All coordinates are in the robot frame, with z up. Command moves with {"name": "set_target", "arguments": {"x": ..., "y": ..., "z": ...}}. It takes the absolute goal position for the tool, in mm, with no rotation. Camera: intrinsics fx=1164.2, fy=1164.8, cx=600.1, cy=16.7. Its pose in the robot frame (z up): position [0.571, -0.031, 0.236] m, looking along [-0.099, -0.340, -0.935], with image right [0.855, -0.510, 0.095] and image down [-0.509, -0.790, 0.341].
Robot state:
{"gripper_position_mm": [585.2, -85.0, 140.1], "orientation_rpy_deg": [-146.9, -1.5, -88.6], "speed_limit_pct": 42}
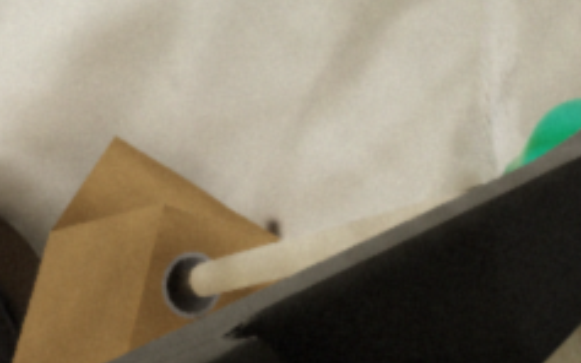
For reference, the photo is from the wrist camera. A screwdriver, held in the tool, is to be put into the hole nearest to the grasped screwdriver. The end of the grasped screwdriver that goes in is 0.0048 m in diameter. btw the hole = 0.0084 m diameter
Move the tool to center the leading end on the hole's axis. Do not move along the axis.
{"name": "set_target", "arguments": {"x": 586.7, "y": -87.1, "z": 137.9}}
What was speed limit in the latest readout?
42%
